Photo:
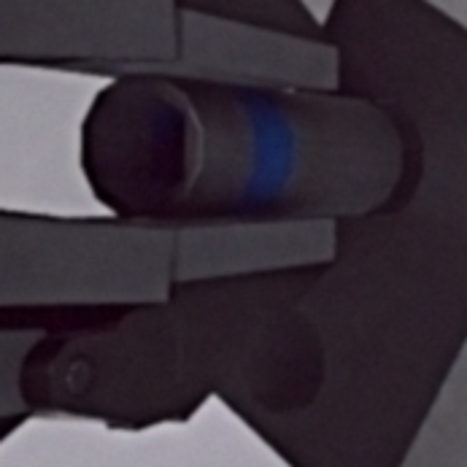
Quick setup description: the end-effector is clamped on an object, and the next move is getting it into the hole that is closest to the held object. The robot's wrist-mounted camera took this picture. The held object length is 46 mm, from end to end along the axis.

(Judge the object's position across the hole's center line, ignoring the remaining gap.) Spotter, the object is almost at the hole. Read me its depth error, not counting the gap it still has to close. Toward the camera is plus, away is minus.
-2.5 mm
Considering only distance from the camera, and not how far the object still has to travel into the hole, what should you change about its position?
Move it closer to the camera
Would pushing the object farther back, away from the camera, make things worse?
Yes
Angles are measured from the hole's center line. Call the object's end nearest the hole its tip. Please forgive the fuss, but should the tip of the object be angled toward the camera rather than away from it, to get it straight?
Yes
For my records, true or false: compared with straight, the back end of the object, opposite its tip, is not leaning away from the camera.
True
